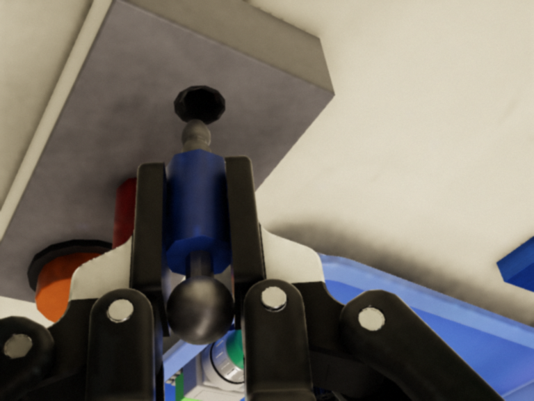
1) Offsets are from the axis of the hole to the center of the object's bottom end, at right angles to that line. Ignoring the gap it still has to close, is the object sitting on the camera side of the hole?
Yes

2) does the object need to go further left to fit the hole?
no

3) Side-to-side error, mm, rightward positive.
-1.5 mm
